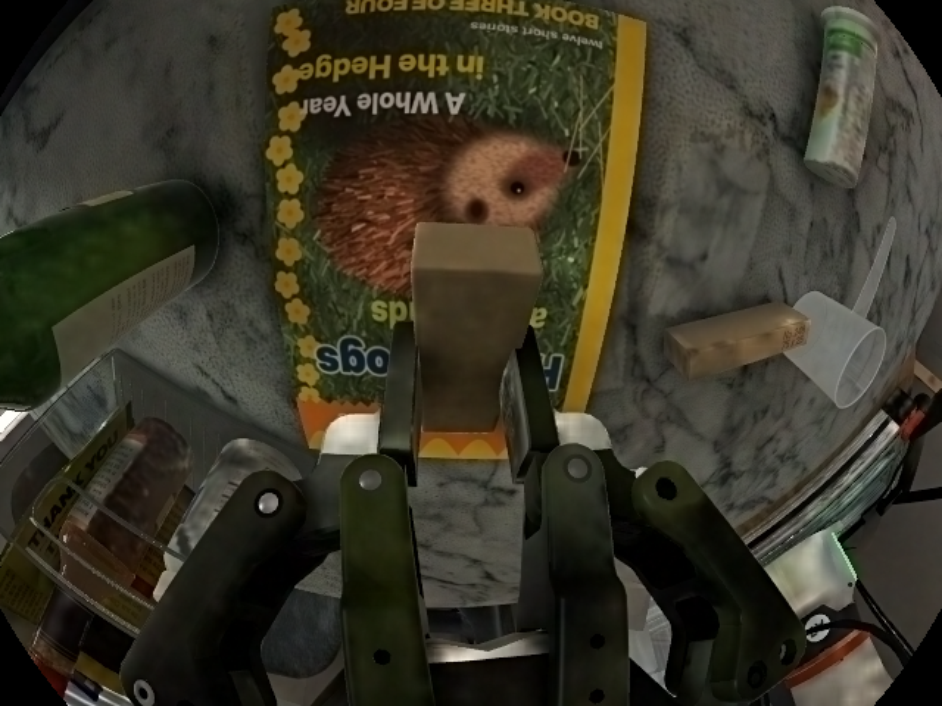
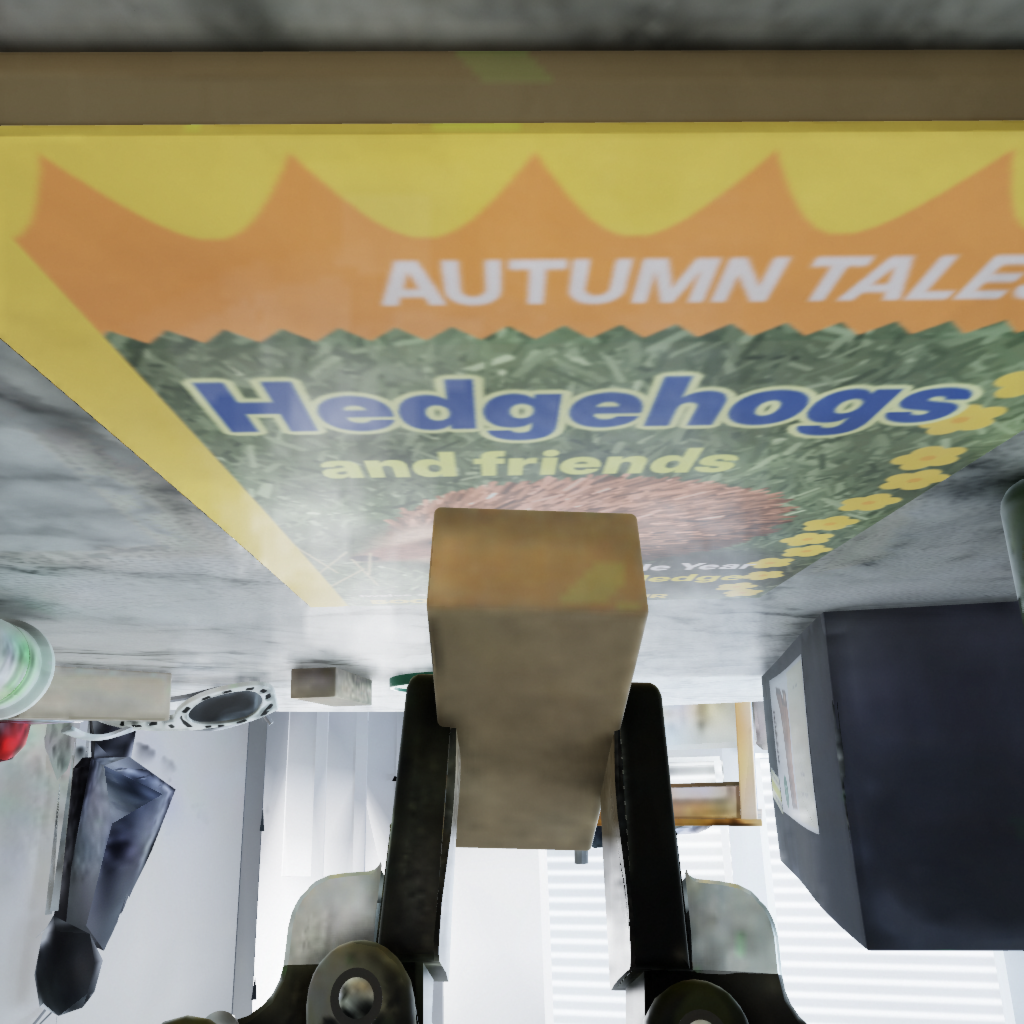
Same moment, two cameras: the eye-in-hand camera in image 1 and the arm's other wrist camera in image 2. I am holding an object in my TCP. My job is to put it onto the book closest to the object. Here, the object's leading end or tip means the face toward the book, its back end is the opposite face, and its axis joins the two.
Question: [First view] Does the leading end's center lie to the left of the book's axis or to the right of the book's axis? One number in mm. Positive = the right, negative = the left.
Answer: 7.2

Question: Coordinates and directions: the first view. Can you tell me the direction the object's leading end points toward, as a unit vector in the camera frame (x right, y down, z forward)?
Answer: [-0.04, -0.81, 0.58]

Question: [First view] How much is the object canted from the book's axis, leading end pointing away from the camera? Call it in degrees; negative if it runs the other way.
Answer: -25

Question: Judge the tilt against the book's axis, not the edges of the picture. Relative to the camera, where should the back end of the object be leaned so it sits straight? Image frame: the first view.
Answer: Toward the camera

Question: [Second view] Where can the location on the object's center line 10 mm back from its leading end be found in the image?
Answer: (526, 722)

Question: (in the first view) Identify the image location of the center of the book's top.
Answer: (444, 256)

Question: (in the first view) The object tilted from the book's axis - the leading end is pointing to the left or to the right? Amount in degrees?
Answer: 3° left

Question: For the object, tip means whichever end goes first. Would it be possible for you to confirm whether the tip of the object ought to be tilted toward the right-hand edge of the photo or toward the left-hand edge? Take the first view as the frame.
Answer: It ought to be tilted toward the right-hand edge.

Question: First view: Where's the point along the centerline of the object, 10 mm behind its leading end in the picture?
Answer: (465, 359)

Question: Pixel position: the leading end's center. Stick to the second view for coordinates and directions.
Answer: (526, 664)

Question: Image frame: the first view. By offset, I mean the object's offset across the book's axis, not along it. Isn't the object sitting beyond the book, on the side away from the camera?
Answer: Yes

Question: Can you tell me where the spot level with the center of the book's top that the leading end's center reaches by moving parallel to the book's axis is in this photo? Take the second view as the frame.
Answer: (520, 482)

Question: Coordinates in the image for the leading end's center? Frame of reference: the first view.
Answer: (464, 330)

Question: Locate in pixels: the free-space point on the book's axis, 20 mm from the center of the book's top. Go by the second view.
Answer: (562, 614)

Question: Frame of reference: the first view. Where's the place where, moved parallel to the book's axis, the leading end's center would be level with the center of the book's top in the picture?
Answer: (463, 294)

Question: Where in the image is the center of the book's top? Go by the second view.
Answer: (558, 505)

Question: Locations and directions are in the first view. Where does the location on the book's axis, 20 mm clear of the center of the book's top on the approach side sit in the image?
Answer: (442, 273)

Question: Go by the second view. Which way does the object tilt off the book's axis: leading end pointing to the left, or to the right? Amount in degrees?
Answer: 1° right

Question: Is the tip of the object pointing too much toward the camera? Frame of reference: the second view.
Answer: No

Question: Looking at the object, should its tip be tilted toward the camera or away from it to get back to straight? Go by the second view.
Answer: toward
